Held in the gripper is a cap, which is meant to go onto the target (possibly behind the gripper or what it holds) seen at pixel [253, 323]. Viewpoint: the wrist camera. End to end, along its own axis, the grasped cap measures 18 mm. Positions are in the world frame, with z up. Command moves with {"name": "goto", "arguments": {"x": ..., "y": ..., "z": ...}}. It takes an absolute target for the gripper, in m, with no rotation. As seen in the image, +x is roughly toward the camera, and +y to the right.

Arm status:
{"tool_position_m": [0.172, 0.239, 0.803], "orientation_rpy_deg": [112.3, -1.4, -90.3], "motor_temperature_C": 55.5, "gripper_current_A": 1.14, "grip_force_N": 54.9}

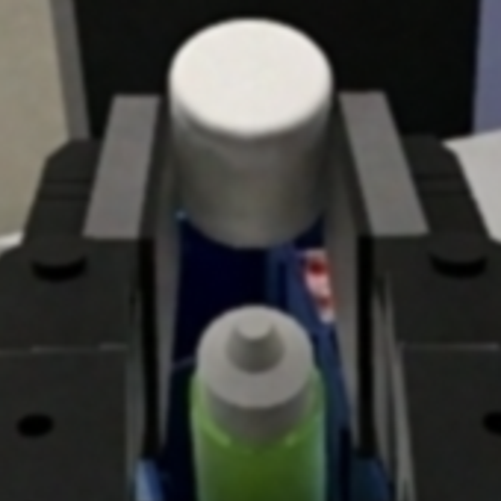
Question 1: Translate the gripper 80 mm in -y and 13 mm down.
{"name": "goto", "arguments": {"x": 0.172, "y": 0.159, "z": 0.790}}
